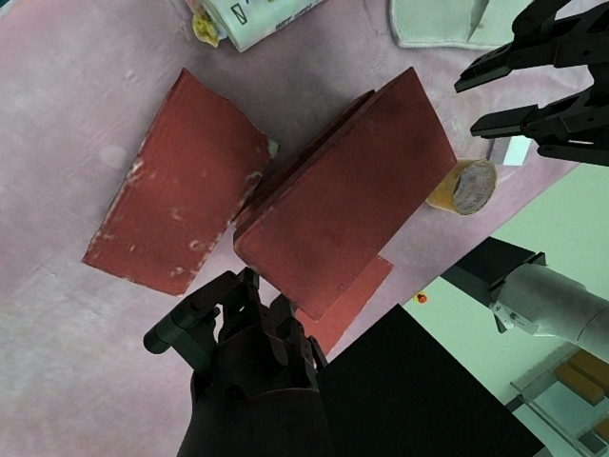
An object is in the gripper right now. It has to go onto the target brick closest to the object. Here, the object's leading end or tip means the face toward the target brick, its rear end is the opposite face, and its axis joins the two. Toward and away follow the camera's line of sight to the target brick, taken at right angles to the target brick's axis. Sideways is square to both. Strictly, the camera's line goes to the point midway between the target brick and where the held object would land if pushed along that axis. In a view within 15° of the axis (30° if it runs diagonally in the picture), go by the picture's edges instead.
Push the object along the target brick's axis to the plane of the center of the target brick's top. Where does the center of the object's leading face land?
(331, 192)

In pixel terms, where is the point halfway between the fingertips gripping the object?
(264, 290)

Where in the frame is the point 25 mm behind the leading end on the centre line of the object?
(349, 196)

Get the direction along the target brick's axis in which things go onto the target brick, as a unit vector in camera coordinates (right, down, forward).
[-0.24, -0.34, 0.91]

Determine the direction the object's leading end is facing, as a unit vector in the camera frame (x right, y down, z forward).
[-0.34, -0.17, 0.93]

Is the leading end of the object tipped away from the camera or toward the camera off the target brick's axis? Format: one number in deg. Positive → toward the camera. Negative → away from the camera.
0.9

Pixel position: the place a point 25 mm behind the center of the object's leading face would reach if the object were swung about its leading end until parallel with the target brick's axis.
(347, 200)

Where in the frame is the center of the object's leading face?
(338, 196)

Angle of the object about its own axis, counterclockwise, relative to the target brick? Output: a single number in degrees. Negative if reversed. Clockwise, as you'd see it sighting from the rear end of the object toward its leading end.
0.8

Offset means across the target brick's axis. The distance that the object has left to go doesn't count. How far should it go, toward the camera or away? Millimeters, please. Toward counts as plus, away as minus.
+5.6 mm

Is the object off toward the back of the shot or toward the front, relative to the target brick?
Toward the back

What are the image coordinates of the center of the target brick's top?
(327, 191)

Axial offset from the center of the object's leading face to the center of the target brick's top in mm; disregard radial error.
Hard to tell at this size: about 17 to 45 mm. A closer look would settle it.
